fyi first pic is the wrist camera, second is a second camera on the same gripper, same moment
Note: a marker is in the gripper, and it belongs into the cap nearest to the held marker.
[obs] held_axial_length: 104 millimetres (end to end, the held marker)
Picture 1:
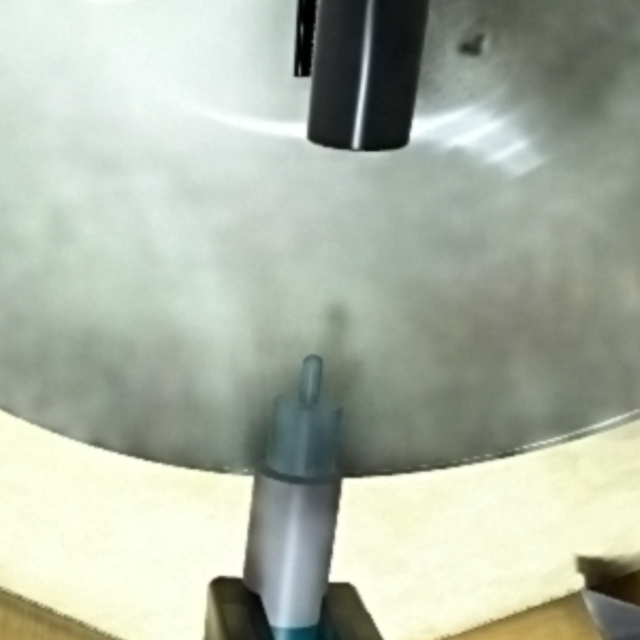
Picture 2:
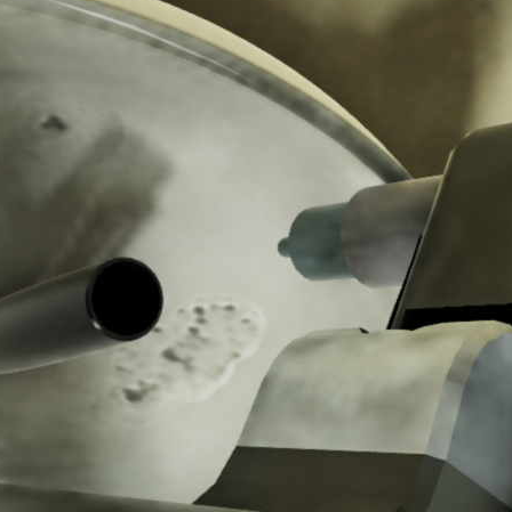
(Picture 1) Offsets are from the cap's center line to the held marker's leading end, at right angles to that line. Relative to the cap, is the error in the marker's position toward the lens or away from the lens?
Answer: Away from the lens

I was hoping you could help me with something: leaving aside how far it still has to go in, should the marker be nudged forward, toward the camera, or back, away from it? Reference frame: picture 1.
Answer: forward

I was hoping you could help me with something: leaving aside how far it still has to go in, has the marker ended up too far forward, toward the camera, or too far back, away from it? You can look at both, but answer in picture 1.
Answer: back

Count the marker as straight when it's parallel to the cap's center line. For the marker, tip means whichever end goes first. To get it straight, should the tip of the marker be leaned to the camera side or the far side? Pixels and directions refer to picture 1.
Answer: Lean it 8.6° to the camera side.

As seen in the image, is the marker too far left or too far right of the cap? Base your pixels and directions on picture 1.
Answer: Too far left

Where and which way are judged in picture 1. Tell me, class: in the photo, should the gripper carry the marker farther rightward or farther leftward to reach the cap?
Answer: It should carry it farther rightward.
